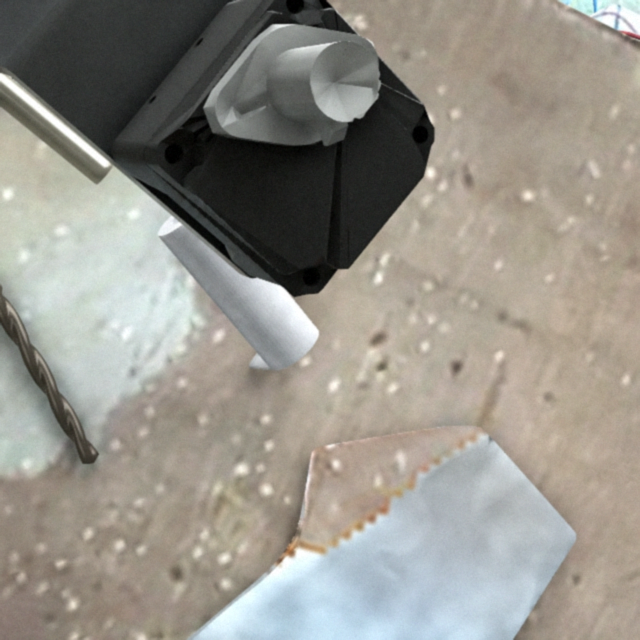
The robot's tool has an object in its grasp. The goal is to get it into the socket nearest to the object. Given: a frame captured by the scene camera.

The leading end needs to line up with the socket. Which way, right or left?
Right
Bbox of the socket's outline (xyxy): [170, 204, 195, 225]
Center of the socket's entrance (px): (182, 214)
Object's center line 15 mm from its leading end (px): (50, 129)
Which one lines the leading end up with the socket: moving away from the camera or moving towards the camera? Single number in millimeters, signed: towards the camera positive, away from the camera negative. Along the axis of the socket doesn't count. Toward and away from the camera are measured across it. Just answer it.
-4.9
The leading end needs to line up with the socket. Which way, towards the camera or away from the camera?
Away
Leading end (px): (105, 174)
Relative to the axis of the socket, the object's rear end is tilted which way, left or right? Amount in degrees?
11 degrees left
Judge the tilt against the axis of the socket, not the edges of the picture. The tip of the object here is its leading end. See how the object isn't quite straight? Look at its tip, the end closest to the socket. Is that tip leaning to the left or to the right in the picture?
Right
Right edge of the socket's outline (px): (195, 204)
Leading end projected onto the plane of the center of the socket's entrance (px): (160, 239)
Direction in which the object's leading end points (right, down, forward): [0.72, 0.60, 0.34]
